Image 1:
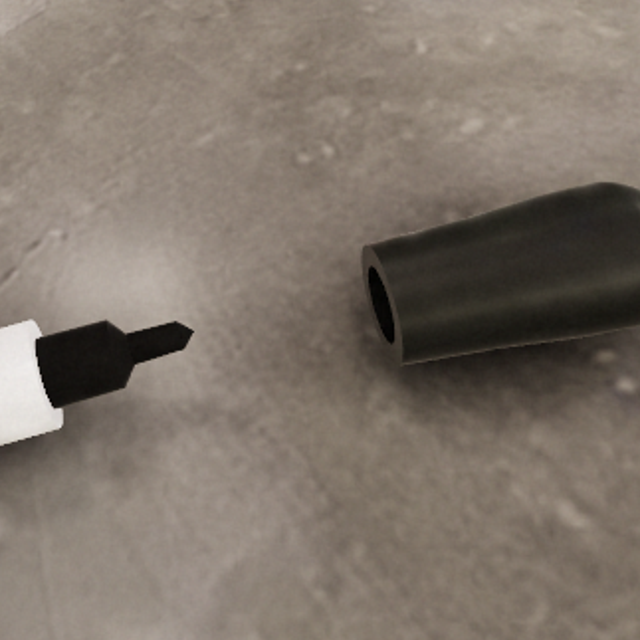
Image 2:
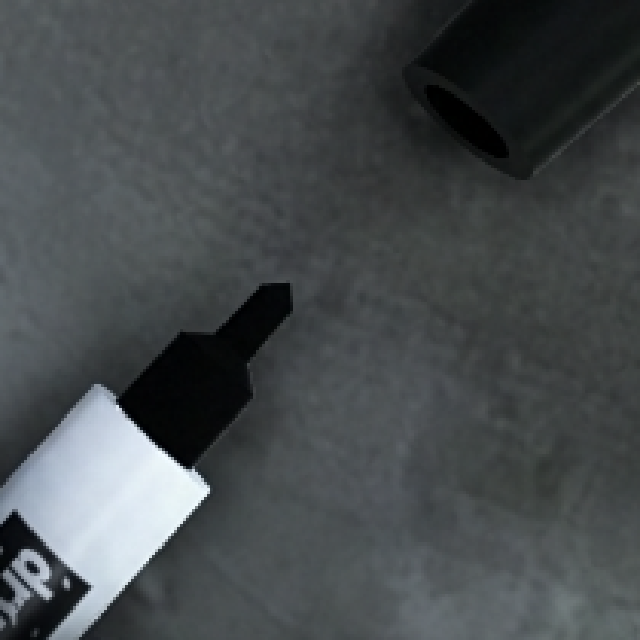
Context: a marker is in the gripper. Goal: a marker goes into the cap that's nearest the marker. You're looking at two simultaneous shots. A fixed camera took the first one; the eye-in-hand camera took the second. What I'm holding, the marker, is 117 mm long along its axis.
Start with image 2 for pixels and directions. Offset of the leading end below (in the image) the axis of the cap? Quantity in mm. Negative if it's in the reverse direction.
-0.3
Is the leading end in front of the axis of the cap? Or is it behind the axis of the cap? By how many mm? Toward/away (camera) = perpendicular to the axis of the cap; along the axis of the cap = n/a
in front, 2.3 mm
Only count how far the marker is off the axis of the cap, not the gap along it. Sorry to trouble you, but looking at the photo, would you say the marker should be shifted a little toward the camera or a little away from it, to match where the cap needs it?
away
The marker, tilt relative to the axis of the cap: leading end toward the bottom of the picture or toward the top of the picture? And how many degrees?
up, 4°
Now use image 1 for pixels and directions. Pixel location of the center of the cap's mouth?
(381,304)
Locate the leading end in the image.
(194,330)
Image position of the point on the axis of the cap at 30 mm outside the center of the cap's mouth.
(159,353)
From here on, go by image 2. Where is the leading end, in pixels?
(290,282)
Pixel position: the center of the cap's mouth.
(465,121)
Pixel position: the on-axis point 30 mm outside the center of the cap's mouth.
(253,321)
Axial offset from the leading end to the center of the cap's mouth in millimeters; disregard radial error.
24.7 mm
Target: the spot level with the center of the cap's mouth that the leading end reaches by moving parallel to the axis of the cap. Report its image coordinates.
(467,115)
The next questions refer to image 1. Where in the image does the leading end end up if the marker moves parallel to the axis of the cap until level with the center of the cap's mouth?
(379,289)
